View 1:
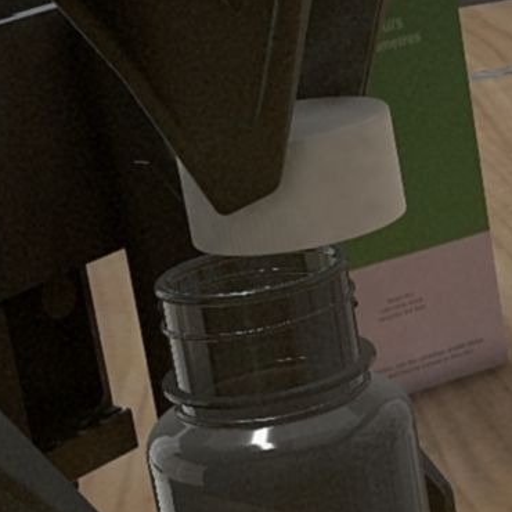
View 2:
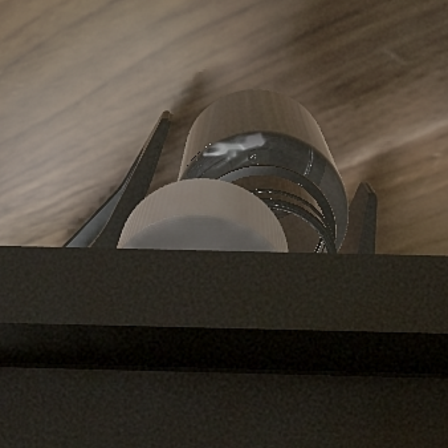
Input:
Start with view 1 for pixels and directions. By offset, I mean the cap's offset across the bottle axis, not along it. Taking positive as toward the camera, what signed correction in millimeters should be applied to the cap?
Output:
+10.9 mm

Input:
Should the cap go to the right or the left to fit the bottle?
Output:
It should go to the left.

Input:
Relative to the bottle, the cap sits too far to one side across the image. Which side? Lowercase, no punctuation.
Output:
right
